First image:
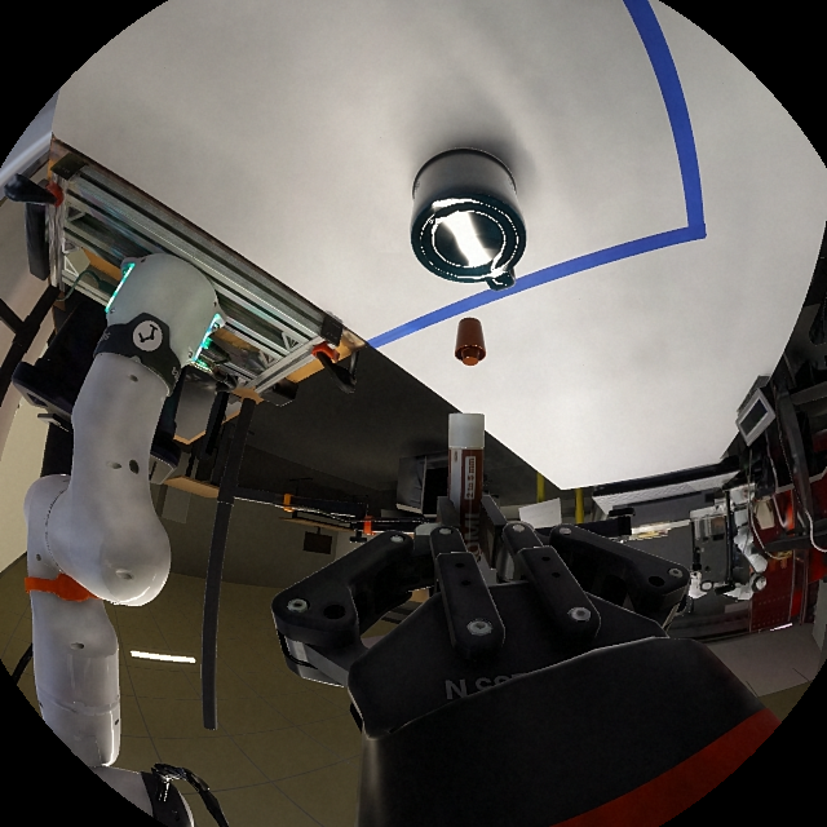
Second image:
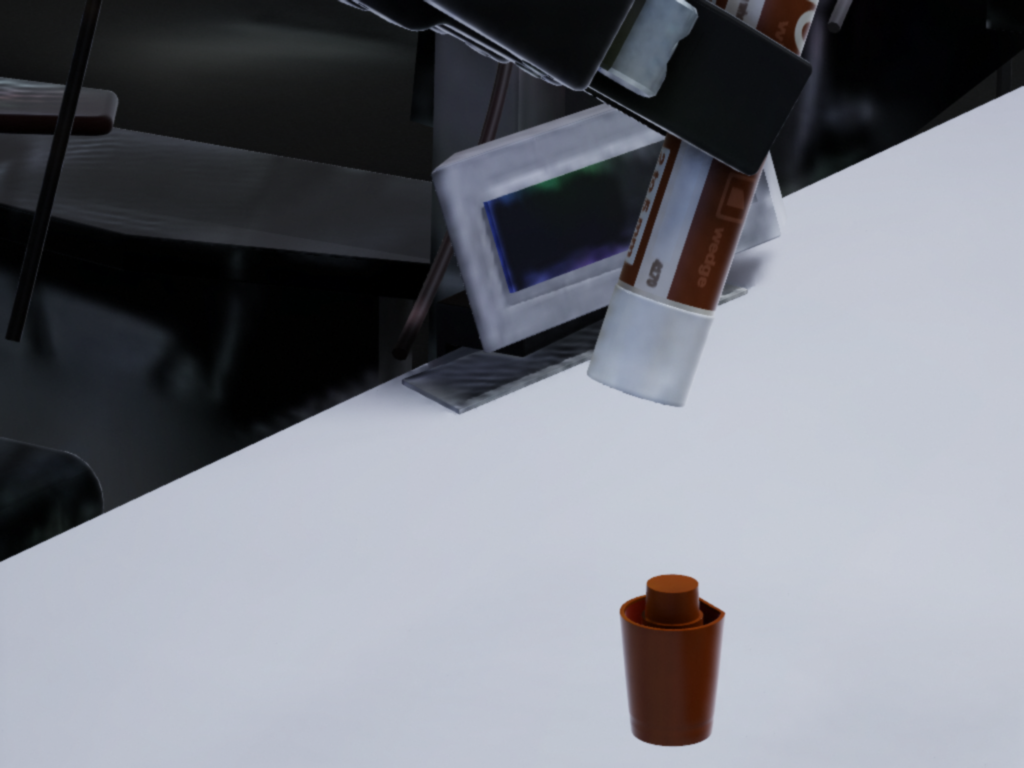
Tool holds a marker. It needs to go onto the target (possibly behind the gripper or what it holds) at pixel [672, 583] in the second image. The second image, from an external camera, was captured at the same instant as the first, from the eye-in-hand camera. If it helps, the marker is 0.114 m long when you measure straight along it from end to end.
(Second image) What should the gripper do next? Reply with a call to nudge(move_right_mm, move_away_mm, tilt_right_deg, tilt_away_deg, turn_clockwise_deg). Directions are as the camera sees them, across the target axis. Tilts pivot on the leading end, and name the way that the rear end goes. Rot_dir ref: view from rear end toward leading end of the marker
nudge(6.5, 6.3, -18, -11, 0)
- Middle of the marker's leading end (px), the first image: (466, 414)
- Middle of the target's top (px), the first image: (470, 361)
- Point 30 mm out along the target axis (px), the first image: (470, 408)
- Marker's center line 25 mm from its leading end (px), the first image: (465, 464)
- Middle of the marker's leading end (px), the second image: (635, 390)
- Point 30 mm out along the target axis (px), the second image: (673, 421)
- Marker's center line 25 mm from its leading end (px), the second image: (681, 252)
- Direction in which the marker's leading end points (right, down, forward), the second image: [-0.31, 0.94, 0.12]
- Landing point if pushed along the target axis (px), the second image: (634, 596)
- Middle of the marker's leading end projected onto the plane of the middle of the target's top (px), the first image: (466, 352)
